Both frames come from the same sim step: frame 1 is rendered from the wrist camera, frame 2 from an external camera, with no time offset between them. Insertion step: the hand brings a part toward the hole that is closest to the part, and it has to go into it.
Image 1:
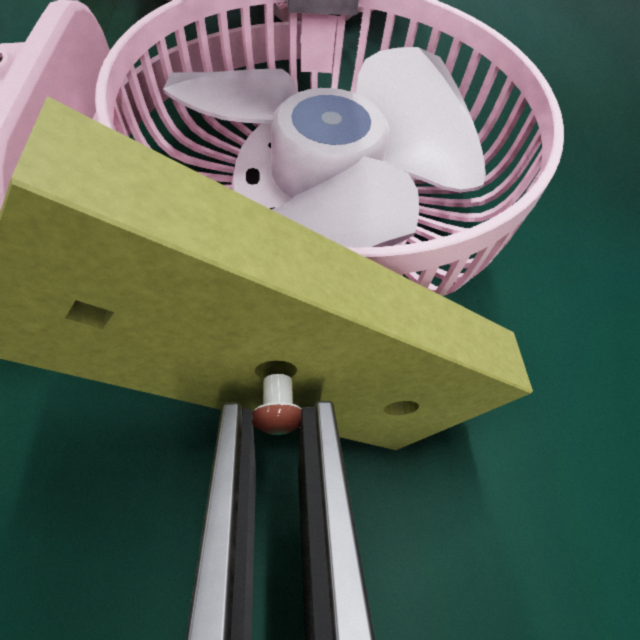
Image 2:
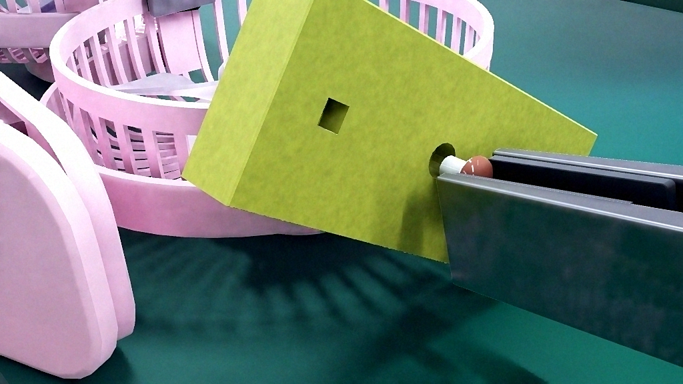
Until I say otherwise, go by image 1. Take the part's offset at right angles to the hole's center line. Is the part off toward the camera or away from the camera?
away from the camera
